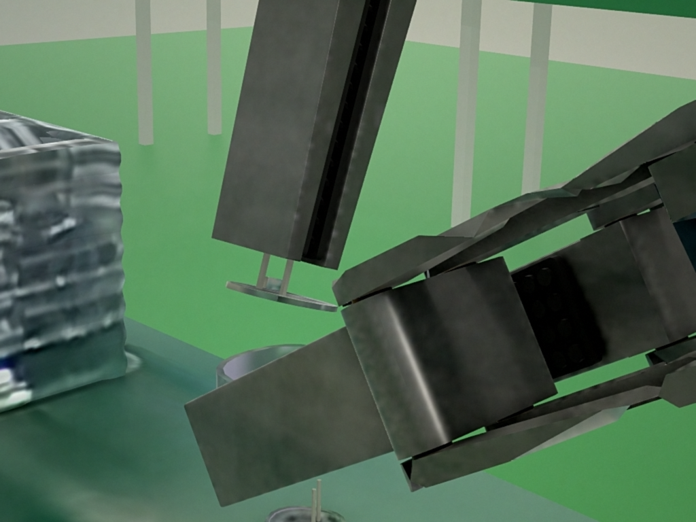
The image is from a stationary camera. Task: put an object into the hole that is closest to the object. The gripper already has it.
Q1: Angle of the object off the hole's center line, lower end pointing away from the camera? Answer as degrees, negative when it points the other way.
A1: -15

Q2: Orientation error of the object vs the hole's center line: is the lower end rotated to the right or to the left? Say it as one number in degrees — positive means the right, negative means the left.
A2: -13

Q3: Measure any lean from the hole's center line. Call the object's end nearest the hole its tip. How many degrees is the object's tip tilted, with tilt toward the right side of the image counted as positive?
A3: -13°
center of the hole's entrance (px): (281, 366)
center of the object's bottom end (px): (281, 299)
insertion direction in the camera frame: [-0.02, 0.96, 0.29]
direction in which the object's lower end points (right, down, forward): [-0.23, 0.97, 0.01]
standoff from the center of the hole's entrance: 14.6 mm
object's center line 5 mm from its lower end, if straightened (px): (281, 275)
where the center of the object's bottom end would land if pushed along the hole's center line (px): (281, 366)
